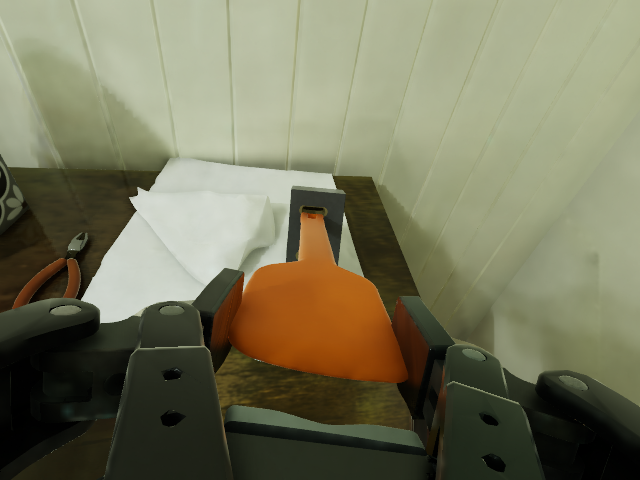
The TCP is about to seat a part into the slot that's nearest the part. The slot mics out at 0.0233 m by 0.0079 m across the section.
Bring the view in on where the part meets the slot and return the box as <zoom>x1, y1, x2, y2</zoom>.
<zoom>250, 160, 350, 260</zoom>
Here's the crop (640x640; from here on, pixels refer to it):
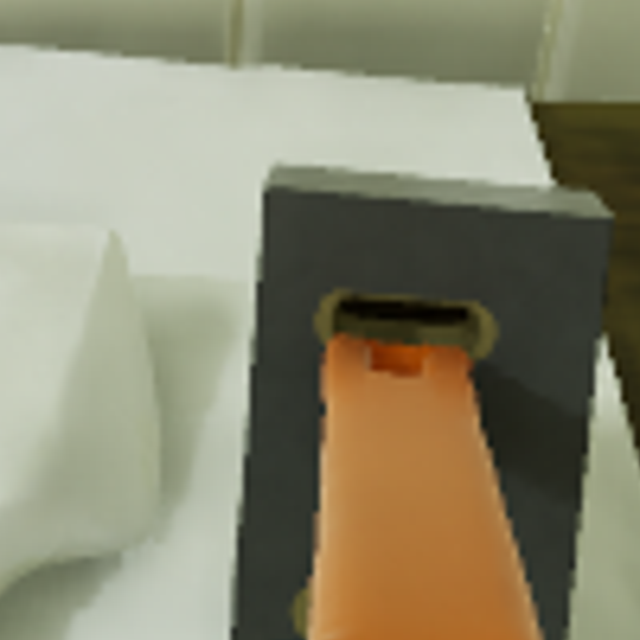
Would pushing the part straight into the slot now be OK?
Not yet. Move the part 1.4 mm to the right and 4.7 mm toward the top of the picture. Then slide it straight in.
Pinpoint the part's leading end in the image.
(397, 359)
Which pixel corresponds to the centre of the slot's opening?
(406, 327)
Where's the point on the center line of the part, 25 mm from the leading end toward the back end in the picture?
(399, 389)
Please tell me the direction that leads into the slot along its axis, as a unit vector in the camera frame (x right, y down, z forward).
[-0.03, -0.25, 0.97]
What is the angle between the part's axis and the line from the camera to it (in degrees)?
9.9°
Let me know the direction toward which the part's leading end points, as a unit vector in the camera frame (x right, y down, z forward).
[-0.03, -0.24, 0.97]
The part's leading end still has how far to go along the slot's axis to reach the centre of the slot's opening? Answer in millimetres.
Hard to tell from nearly end-on: probably 0 to 21 mm. A look from the side would help.
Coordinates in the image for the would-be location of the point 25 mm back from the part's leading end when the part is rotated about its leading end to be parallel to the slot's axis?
(399, 392)
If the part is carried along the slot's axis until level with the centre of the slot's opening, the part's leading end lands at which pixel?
(397, 357)
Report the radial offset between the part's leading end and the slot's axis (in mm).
4.9 mm
